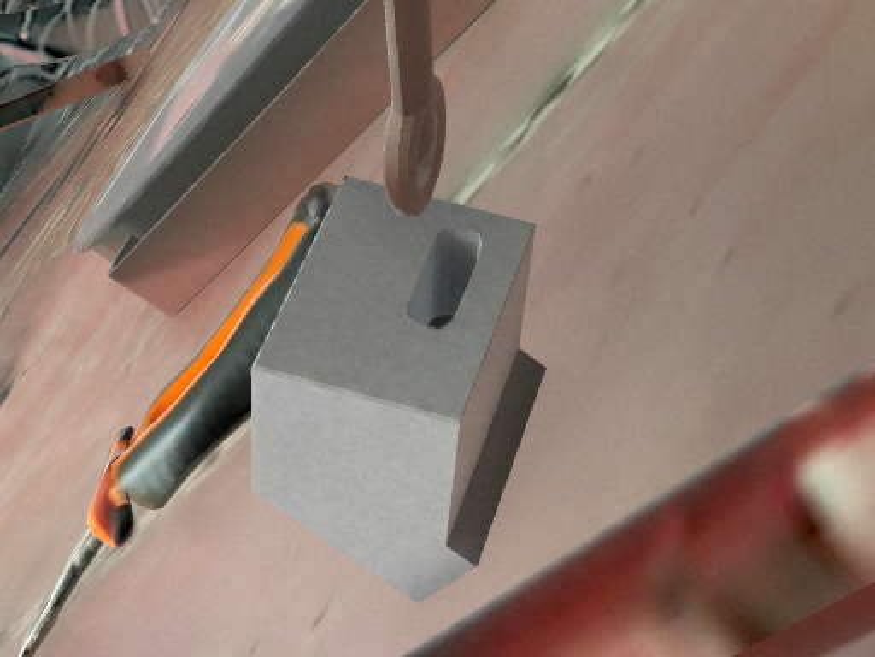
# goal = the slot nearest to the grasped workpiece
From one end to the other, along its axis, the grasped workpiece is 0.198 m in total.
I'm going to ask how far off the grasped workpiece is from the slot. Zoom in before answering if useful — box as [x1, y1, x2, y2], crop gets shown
[180, 0, 720, 540]
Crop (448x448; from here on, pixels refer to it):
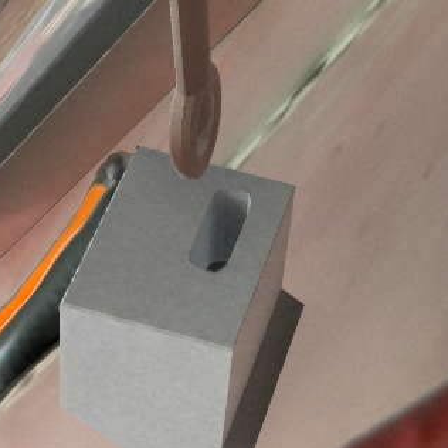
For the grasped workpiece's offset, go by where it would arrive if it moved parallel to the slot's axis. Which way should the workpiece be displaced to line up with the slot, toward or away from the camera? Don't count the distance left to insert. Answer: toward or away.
toward
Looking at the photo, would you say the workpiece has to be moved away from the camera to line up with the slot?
No
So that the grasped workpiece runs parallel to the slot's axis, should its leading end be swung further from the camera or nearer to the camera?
further
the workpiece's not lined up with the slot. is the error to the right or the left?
to the left
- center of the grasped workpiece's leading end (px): [198, 169]
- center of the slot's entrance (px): [220, 228]
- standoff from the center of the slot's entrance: 16.4 mm
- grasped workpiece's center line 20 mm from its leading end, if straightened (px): [203, 107]
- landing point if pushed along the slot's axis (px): [195, 216]
